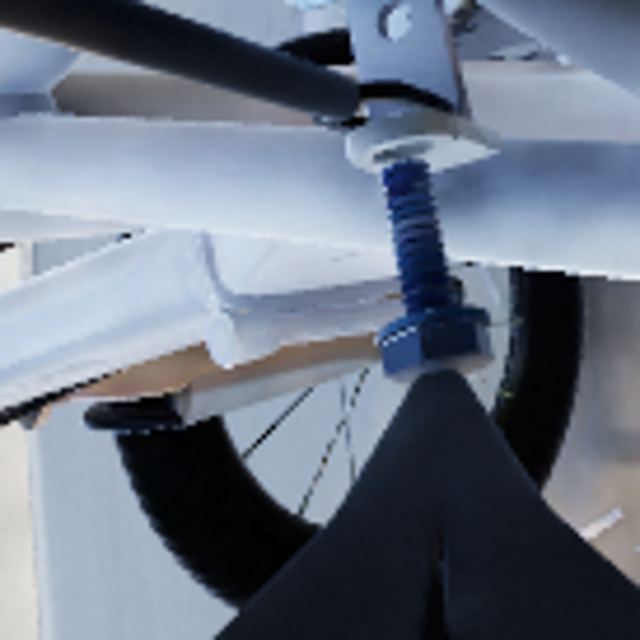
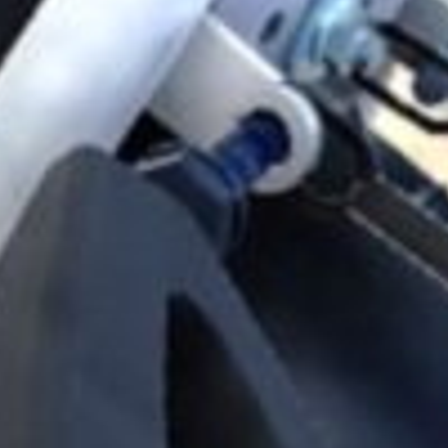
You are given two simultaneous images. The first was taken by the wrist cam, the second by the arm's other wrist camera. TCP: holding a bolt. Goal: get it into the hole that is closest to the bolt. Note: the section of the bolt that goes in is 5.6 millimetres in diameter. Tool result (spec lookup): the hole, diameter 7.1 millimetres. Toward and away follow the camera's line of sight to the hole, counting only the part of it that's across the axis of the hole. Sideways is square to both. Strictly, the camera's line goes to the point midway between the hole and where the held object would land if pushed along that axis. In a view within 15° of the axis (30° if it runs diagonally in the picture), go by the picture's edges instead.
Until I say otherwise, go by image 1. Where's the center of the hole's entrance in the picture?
(403, 151)
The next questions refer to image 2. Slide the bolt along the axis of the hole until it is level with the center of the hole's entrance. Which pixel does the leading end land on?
(265, 142)
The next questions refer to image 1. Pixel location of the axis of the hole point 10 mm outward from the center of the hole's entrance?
(420, 239)
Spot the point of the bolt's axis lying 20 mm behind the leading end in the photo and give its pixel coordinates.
(438, 353)
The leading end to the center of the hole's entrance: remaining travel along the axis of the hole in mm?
2.2 mm
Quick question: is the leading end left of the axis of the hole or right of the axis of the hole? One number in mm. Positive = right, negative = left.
-0.2
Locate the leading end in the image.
(404, 170)
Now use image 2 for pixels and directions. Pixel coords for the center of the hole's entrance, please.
(261, 139)
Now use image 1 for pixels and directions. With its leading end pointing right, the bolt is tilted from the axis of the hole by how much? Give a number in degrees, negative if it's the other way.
1
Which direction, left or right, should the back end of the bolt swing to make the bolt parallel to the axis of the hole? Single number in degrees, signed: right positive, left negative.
1
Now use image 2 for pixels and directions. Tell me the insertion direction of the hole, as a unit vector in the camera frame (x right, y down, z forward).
[0.48, -0.19, 0.85]
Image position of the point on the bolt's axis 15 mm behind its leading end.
(198, 194)
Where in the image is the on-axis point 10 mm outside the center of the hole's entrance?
(217, 158)
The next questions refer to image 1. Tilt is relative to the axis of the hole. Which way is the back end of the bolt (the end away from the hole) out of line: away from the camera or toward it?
Toward it
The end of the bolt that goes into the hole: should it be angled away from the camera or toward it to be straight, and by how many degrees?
Toward the camera, 8°
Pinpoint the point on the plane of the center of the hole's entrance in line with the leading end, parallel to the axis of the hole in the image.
(400, 151)
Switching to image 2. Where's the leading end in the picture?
(256, 146)
